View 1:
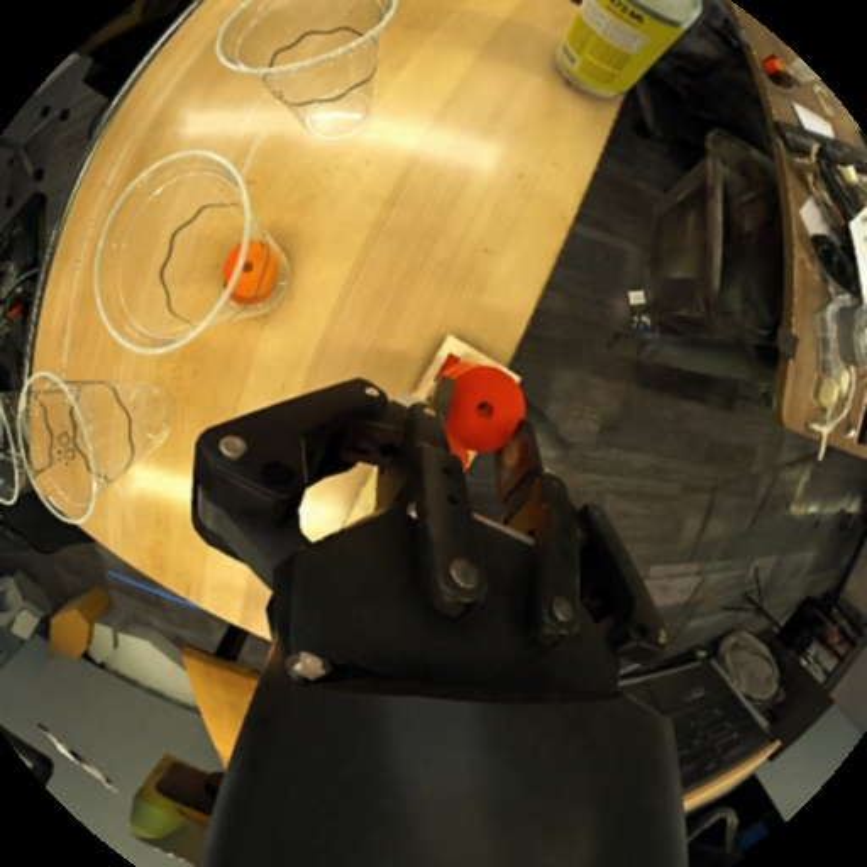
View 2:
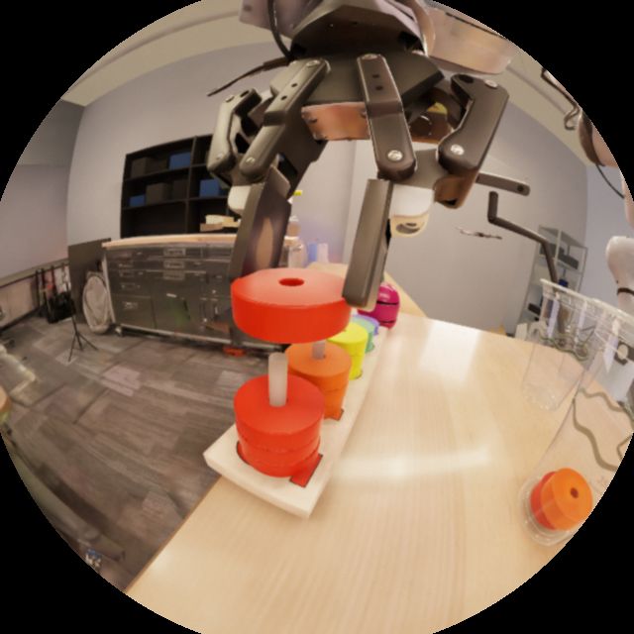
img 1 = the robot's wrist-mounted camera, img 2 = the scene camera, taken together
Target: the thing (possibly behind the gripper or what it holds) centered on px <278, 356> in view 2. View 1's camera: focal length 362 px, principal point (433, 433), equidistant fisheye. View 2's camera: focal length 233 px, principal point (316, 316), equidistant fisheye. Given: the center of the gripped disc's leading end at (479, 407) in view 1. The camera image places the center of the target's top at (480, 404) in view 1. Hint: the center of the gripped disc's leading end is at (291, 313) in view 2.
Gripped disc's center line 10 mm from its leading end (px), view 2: (292, 282)
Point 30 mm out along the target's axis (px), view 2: (282, 271)
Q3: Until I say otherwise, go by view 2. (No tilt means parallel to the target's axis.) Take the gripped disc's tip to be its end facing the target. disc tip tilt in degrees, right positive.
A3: 2
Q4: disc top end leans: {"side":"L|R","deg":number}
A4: {"side":"L","deg":2}
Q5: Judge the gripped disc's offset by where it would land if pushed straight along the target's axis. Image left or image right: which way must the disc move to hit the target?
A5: Image left
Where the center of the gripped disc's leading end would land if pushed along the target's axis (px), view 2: (289, 359)
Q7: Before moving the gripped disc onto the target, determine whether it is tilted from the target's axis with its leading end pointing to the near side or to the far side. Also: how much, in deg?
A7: Far side, 4 degrees
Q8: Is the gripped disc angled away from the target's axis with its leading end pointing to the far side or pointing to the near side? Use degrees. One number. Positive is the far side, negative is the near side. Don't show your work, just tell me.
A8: +4
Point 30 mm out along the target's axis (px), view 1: (493, 416)
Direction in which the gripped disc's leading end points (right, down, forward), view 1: [-0.09, -0.17, 0.98]
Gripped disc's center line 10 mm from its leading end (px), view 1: (484, 409)
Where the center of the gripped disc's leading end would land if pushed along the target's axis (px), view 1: (473, 401)
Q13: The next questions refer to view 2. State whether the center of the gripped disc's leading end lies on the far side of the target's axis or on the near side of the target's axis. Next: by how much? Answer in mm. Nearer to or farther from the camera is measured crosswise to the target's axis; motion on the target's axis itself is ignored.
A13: Near side, 1.5 mm
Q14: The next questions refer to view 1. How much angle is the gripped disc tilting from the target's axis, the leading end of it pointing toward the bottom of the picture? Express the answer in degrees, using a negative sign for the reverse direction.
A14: +4
